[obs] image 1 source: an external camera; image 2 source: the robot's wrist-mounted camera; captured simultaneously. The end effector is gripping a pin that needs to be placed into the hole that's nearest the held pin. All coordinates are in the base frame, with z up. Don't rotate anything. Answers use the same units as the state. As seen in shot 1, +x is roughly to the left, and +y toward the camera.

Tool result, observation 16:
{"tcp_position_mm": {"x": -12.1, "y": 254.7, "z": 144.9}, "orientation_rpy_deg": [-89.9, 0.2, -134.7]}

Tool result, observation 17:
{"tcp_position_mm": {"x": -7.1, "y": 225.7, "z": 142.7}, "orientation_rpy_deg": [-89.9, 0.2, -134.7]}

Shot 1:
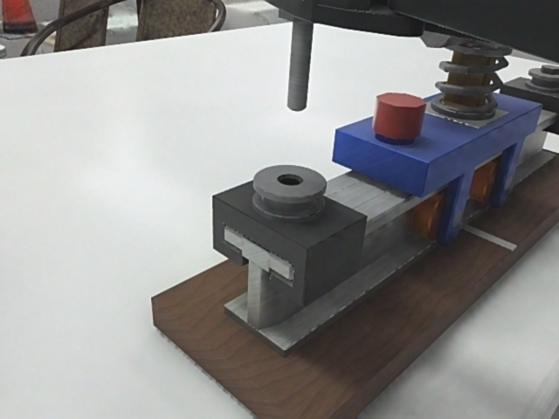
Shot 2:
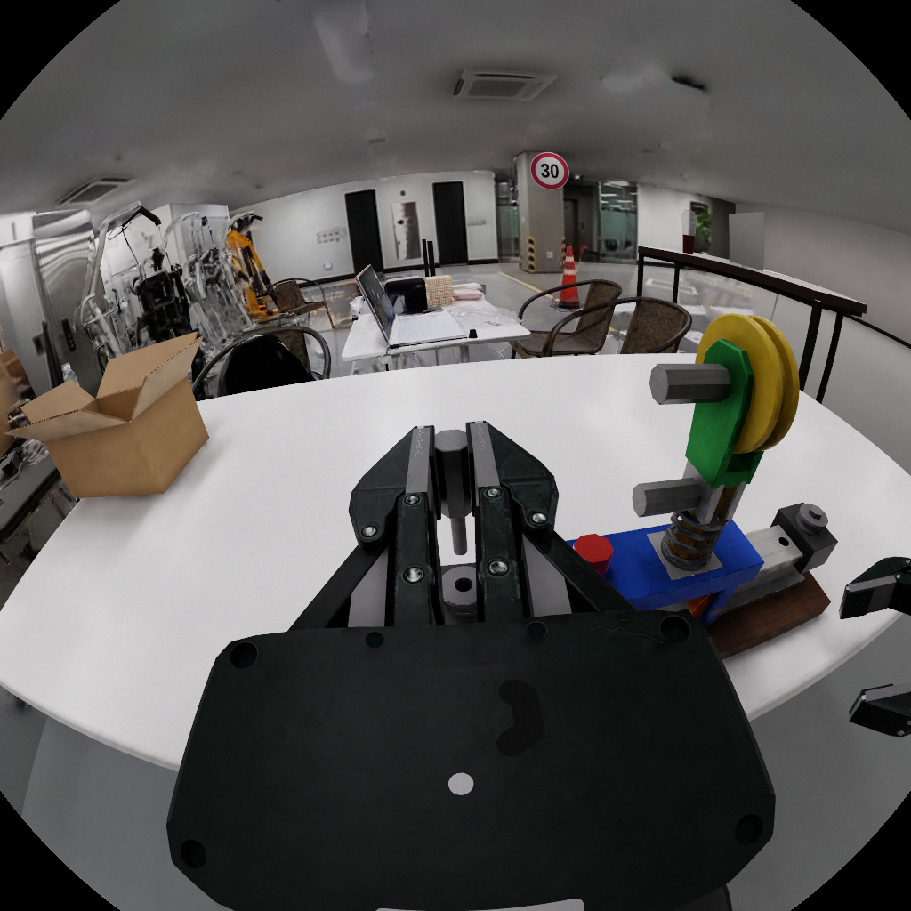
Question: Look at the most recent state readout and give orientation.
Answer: [-89.9, 0.2, -134.7]

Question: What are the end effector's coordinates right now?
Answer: {"x": -7.1, "y": 225.7, "z": 142.7}

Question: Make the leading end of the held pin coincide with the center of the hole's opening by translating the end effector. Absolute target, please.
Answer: {"x": -6.7, "y": 225.4, "z": 118.8}

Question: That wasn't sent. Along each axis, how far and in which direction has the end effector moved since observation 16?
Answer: {"x": 5.0, "y": -29.0, "z": -2.2}
